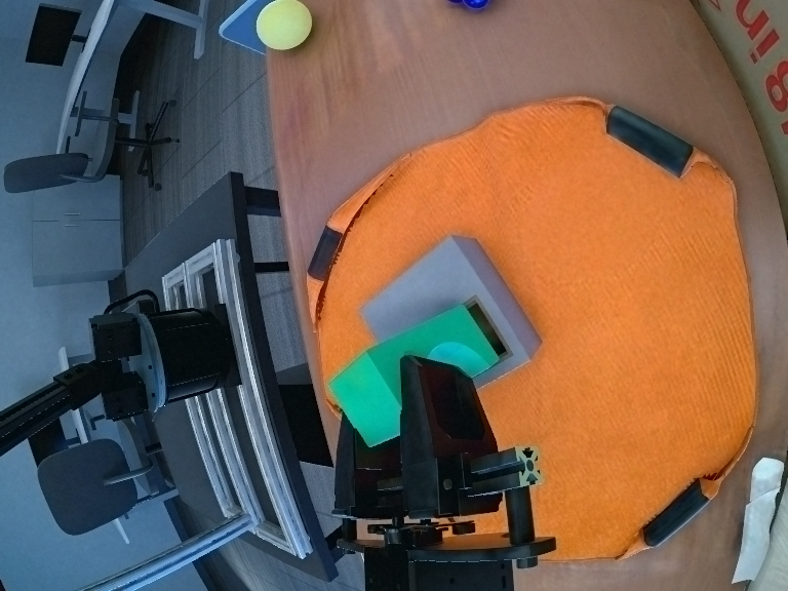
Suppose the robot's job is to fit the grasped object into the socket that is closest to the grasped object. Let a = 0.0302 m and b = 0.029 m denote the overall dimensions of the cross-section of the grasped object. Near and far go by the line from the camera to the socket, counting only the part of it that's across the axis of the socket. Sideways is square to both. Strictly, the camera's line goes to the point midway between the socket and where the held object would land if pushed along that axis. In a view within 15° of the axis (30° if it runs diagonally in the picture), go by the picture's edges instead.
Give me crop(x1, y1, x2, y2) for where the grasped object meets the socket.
crop(290, 220, 550, 480)
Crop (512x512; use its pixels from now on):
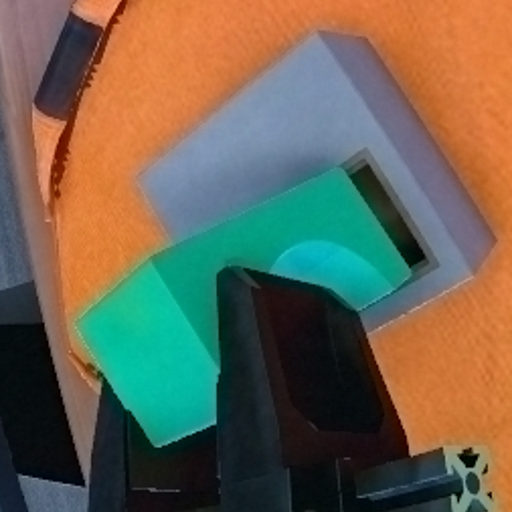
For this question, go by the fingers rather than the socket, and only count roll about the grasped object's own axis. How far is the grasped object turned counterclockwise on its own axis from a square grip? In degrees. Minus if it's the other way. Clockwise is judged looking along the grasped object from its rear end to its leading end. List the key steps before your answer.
Across its leading end, its midline runs from (298, 198) to (366, 301)
Square in the fingers, that would run from (300, 197) to (365, 301)
So it's rolled about 2° counterclockwise
Answer: 2
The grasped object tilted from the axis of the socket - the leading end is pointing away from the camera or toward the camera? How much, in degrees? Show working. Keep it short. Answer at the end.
If it were straight, the grasped object would be seen about 25° from end-on
It's seen about 38° from end-on
Its rear end leans 38 - 25 = 13° away from the camera, so its leading end points toward the camera
Answer: toward, 13°
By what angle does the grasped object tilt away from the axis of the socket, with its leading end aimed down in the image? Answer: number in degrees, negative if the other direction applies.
-1
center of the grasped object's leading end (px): (332, 249)
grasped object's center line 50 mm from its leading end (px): (188, 340)
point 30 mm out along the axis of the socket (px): (296, 272)
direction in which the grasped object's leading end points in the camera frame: [0.65, -0.23, 0.72]
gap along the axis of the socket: 8.8 mm
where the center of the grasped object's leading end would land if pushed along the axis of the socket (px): (346, 241)
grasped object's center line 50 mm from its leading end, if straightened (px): (224, 312)
